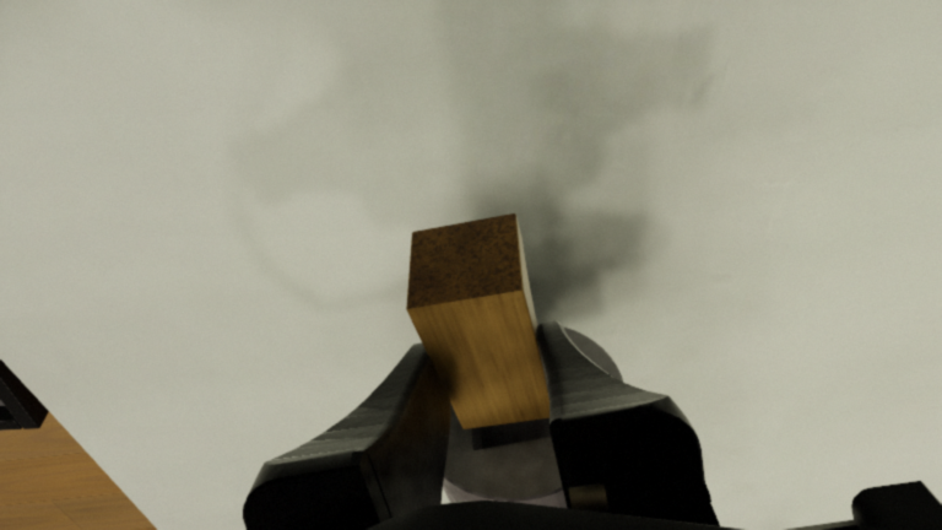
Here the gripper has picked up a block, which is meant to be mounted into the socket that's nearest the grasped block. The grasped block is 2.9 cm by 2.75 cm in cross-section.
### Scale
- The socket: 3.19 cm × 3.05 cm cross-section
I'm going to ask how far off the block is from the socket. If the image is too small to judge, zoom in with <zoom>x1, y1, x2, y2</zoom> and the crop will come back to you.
<zoom>320, 160, 690, 530</zoom>
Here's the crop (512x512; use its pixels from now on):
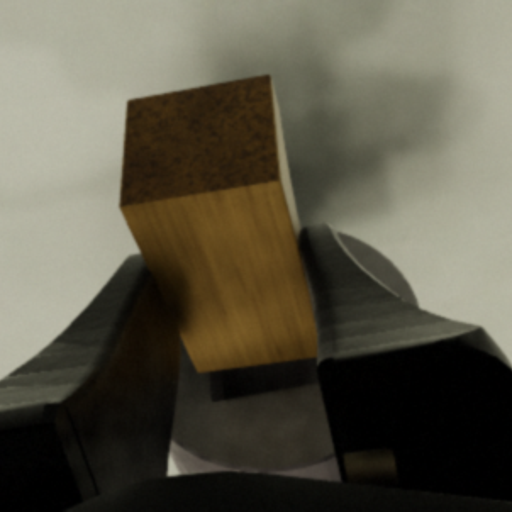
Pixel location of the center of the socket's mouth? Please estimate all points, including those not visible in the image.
(274, 333)
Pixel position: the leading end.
(257, 311)
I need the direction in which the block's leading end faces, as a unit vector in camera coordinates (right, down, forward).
[0.23, 0.68, 0.70]
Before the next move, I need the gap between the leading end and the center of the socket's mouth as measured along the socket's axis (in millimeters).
7.1 mm
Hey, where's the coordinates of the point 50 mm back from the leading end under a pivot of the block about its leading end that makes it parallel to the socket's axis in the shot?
(208, 155)
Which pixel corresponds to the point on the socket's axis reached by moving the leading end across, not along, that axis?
(268, 314)
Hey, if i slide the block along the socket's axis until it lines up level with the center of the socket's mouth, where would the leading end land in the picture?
(263, 329)
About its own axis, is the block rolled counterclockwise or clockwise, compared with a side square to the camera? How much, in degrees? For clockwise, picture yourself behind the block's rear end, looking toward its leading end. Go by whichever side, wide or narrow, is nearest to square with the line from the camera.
Clockwise, 13°
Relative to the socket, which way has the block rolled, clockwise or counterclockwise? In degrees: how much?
Clockwise, 4°
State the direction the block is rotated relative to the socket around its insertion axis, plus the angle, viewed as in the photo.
clockwise, 4°
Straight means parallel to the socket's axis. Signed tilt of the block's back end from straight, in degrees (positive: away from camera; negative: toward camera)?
-4°
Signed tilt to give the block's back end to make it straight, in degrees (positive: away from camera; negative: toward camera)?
+4°
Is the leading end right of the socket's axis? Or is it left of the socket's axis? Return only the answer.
Left
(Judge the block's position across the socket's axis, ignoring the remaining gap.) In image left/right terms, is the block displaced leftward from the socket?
Yes
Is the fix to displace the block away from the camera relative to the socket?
No
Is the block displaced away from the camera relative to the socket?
Yes
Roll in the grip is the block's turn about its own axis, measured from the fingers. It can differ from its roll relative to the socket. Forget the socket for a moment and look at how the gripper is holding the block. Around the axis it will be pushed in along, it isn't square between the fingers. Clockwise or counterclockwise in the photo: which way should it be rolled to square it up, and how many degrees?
counterclockwise, 2 degrees
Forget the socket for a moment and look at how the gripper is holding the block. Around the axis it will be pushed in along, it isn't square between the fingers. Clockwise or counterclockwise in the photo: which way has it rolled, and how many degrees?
clockwise, 2 degrees
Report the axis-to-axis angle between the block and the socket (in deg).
4°
